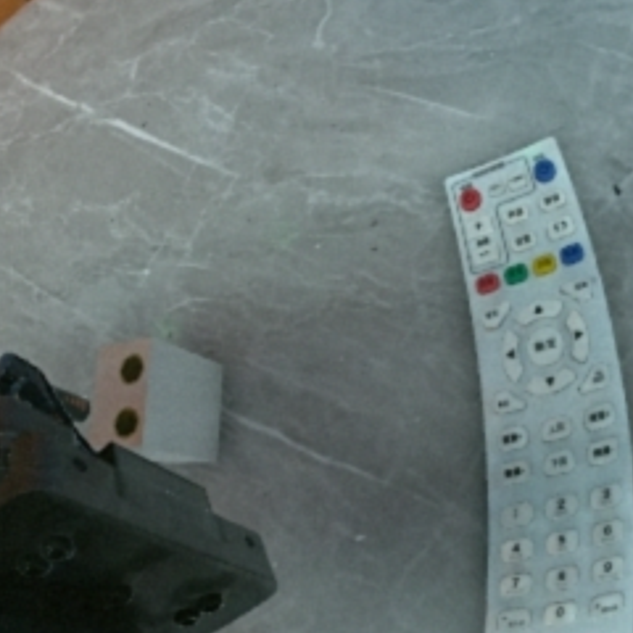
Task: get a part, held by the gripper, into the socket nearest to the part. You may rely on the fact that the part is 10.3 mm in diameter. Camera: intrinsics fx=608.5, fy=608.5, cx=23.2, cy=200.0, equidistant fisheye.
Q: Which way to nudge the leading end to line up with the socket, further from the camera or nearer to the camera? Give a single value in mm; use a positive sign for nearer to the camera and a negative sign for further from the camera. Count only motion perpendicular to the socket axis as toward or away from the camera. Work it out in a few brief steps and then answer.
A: Leading end at (82, 410), socket at (126, 423)
Gap along the axis ≈ 23.8 mm
Pushed straight in, it lands at (126, 422)
Its miss has a component of 0.3 px further from the camera
Scale that way ≈ 1.89 px/mm
Offset = 0.3 / 1.89 = 0.2 mm
Answer: 0.2
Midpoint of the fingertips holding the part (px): (10, 379)
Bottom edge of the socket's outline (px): (122, 436)
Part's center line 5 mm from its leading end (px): (72, 407)
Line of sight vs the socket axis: 43°
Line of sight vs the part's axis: 50°
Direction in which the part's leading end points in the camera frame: [0.77, 0.45, 0.45]
